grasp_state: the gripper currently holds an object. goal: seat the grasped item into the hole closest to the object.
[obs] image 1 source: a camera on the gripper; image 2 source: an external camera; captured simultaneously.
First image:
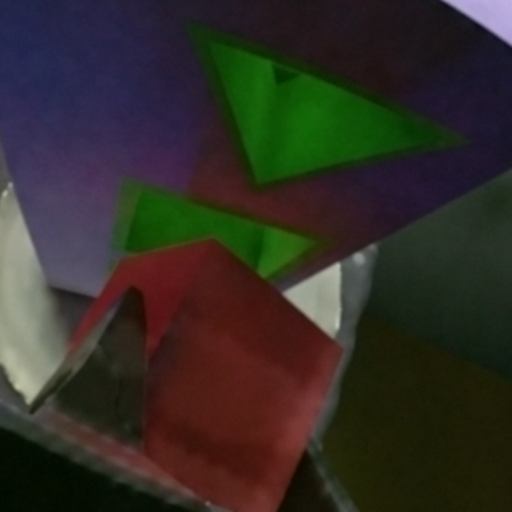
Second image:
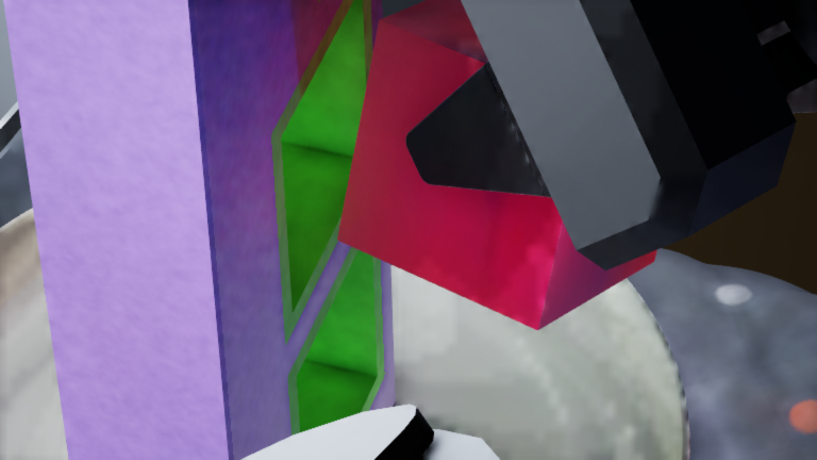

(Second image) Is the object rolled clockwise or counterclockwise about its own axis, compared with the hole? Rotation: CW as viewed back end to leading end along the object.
clockwise

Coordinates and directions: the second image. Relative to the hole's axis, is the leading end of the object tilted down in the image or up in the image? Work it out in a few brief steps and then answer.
Leading end at [420, 102]
10 mm back along its center line: [460, 119]
If it were straight, that would be at [466, 111]
The difference has a component of 8.5 px down in the image
At about 4.78 px/mm, that's 8.5 / 4.78 = 1.8 mm
Its back end leans asin(1.8 / 10) = 10° that way, so its leading end points up in the image
So: up

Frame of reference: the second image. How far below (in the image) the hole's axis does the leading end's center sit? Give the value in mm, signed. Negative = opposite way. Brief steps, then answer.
Leading end at [420, 102], hole at [327, 149]
Gap along the axis ≈ 19.5 mm
Pushed straight in, it lands at [333, 83]
Its miss has a component of 65.5 px up in the image
Scale that way ≈ 4.7 px/mm
Offset = 65.5 / 4.7 = 13.9 mm
So: -13.9

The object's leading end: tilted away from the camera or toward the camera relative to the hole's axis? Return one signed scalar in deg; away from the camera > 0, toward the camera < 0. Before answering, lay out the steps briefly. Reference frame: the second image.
If it were straight, the object would be seen about 76° from end-on
It's seen about 64° from end-on
Its back end leans 76 - 64 = 12° toward the camera, so its leading end points away from the camera
So: 12

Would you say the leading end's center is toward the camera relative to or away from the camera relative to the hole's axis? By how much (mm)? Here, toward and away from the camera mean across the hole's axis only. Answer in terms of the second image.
toward, 5.9 mm

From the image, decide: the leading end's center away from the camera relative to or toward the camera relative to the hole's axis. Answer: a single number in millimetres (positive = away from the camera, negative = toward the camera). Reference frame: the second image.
-5.9
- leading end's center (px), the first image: [226, 300]
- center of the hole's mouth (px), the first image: [208, 245]
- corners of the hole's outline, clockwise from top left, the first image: [139, 190], [317, 242], [255, 284], [124, 250]
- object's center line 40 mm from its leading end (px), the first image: [160, 431]
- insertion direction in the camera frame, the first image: [0.18, -0.96, 0.22]
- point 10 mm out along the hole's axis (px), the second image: [371, 158]
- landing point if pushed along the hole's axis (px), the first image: [238, 235]
